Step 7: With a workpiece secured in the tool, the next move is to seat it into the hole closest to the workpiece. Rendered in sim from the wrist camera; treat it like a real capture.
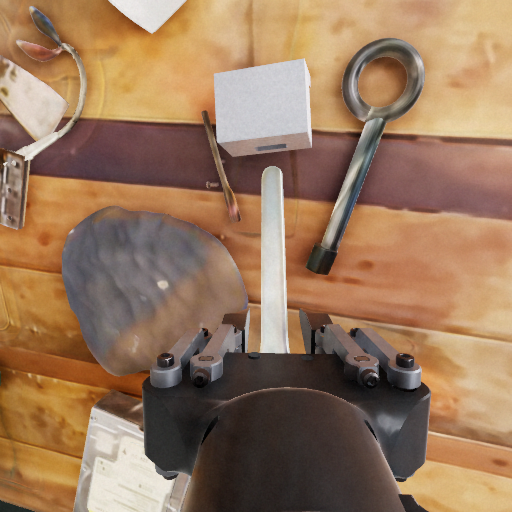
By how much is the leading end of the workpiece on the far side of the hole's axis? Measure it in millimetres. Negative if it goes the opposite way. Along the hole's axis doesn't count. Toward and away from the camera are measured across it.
0.3

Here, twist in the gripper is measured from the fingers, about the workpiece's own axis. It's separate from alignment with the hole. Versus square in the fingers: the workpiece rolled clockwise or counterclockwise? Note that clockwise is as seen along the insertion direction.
counterclockwise

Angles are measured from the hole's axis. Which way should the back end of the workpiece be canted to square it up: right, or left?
It should be canted right.

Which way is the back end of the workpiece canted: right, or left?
It's canted left.

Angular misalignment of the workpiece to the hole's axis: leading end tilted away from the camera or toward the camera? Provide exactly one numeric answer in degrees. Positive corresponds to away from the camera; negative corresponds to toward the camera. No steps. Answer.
0

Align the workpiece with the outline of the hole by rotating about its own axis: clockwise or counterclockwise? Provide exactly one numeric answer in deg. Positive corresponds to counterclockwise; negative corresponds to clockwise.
-15

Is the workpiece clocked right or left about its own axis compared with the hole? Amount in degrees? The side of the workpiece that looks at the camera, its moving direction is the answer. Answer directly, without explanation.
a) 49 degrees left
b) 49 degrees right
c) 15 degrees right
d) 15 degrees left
d

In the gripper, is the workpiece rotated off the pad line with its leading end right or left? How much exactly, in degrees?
1 degree left
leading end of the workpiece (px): (271, 166)
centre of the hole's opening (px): (270, 147)
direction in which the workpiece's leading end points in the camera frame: [-0.02, -1.00, 0.02]
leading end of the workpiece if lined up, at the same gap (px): (271, 166)
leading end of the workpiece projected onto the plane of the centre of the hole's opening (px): (270, 147)
